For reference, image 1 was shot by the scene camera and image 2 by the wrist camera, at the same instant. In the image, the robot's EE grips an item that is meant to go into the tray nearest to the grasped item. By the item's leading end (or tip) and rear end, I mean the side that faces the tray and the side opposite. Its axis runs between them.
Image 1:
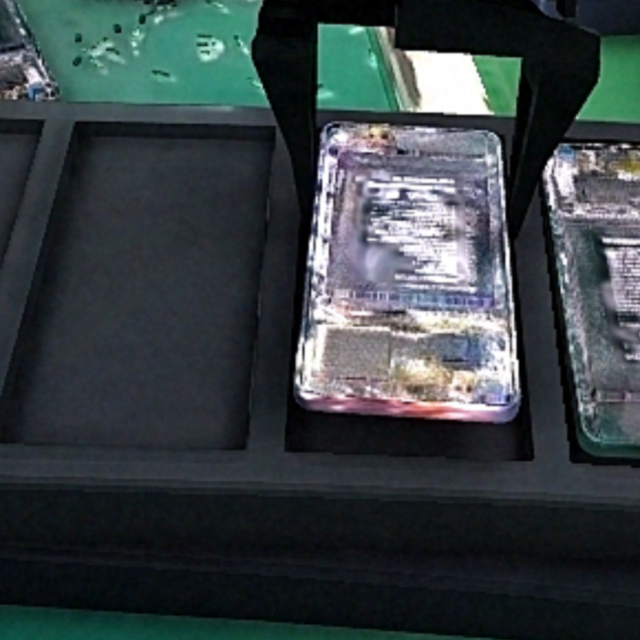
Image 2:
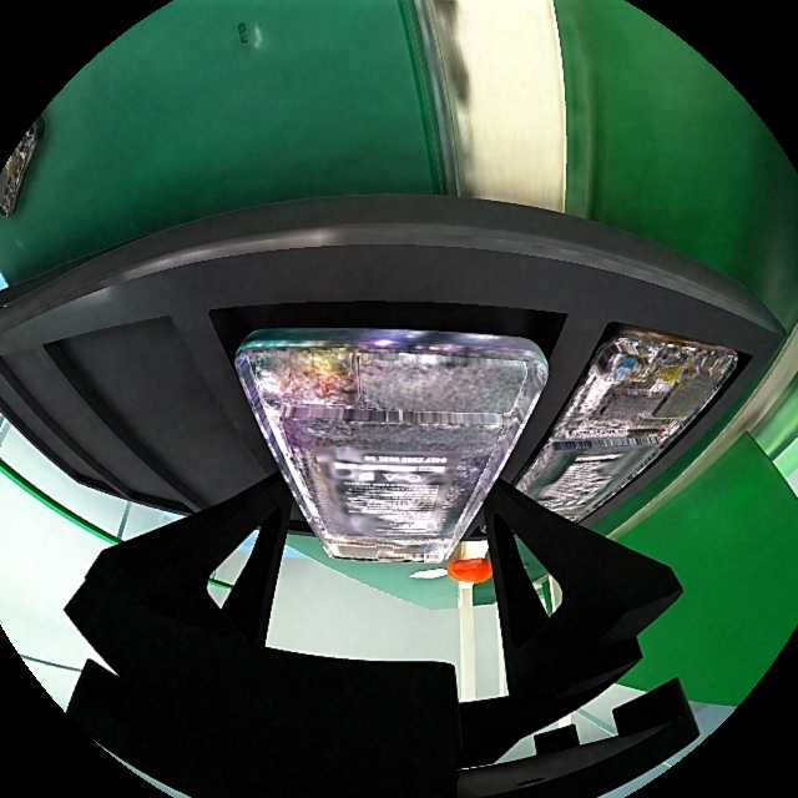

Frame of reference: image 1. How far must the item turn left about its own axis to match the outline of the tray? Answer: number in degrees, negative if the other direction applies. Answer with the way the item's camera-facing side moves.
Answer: -1

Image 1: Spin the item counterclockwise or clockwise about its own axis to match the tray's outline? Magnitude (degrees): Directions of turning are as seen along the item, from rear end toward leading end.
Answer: Counterclockwise, 1 degree

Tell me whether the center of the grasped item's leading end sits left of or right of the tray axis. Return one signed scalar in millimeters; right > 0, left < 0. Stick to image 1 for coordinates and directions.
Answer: +0.2

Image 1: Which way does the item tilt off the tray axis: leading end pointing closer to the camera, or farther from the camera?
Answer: Closer

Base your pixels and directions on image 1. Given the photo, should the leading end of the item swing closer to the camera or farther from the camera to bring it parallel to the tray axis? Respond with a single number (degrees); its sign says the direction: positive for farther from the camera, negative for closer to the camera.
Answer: +4
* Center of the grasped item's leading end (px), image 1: (408, 261)
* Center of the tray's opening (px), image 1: (406, 274)
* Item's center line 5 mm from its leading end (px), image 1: (409, 250)
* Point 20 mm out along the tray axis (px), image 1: (410, 234)
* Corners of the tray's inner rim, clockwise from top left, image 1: (305, 127), (503, 137), (536, 464), (280, 451)
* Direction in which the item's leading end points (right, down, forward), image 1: [-0.04, 0.81, 0.59]
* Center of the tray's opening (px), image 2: (388, 483)
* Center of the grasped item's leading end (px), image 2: (388, 497)
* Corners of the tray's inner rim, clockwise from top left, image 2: (207, 307), (566, 309), (452, 536), (329, 534)
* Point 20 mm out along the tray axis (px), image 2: (387, 527)
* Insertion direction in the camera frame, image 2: [0.01, -0.76, 0.64]
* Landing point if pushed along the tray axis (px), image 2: (388, 483)
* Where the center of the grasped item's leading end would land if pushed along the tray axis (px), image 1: (407, 274)

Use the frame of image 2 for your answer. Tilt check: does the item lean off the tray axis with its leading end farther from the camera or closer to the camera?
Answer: Farther
